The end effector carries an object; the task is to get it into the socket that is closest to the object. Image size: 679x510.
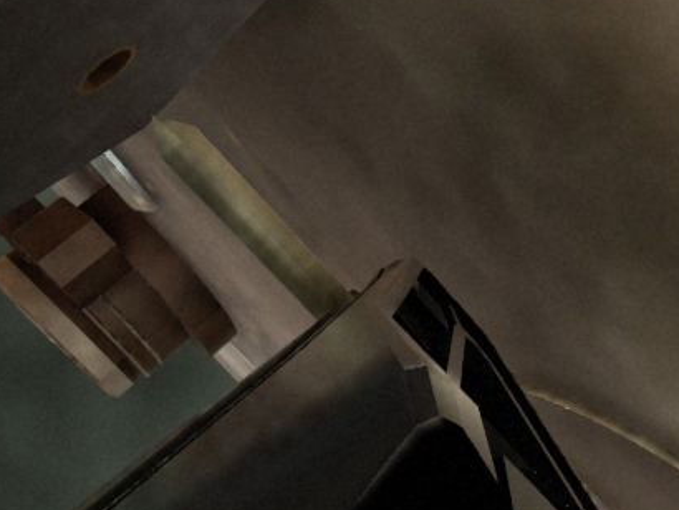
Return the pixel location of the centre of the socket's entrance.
[107, 70]
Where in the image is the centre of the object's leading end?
[151, 114]
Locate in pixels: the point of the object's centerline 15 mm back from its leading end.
[275, 245]
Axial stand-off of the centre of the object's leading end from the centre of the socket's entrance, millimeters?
3.2 mm
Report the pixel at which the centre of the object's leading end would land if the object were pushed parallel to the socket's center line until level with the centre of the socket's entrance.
[123, 84]
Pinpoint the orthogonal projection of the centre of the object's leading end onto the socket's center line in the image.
[137, 102]
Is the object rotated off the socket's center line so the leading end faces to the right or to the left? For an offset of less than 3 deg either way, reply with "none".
none
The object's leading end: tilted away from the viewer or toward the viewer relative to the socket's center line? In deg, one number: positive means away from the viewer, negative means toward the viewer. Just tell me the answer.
-15
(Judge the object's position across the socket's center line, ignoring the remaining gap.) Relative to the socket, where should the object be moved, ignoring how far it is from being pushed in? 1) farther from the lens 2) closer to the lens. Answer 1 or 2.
2
